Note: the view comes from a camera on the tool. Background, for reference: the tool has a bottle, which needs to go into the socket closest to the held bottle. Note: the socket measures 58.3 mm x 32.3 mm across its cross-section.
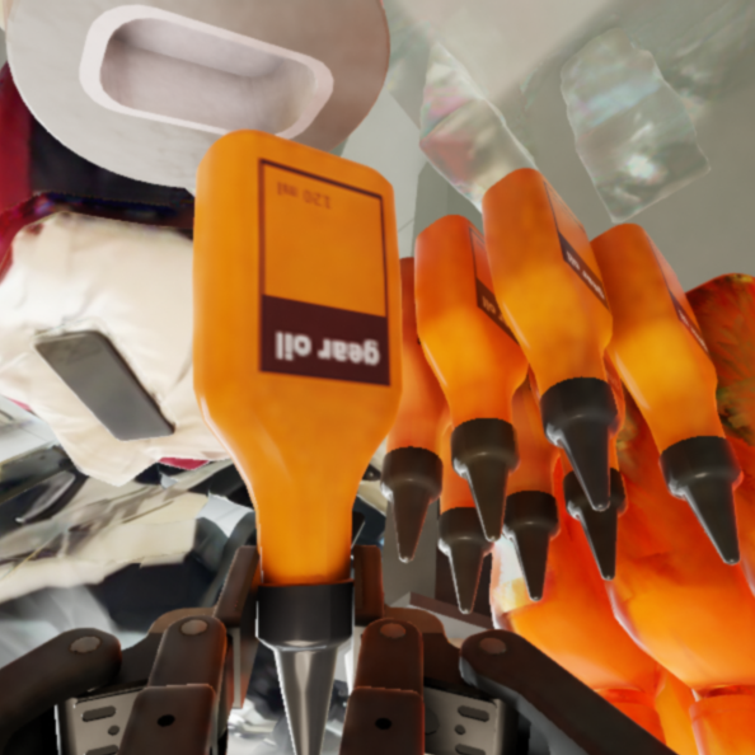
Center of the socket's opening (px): (214, 85)
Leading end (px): (298, 173)
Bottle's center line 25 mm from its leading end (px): (300, 252)
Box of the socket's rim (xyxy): [99, 19, 317, 135]
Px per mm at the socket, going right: 3.6
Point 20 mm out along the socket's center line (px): (225, 148)
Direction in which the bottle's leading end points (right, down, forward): [-0.04, -0.98, 0.20]
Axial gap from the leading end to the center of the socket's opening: 23 mm
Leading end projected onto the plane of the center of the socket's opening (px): (285, 107)
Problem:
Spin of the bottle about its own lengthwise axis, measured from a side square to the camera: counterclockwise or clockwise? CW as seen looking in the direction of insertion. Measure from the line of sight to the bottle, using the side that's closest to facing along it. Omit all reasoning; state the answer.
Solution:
Clockwise
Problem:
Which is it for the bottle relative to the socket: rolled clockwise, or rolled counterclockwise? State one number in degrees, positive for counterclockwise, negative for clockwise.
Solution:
1
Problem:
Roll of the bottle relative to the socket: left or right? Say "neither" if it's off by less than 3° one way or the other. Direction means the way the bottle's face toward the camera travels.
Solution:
neither
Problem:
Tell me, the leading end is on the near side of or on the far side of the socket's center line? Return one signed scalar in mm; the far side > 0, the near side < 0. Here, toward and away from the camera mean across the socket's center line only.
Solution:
13
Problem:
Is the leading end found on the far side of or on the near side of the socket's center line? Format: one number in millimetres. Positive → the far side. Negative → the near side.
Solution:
13
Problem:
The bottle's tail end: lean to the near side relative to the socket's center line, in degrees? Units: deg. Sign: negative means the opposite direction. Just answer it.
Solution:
-1
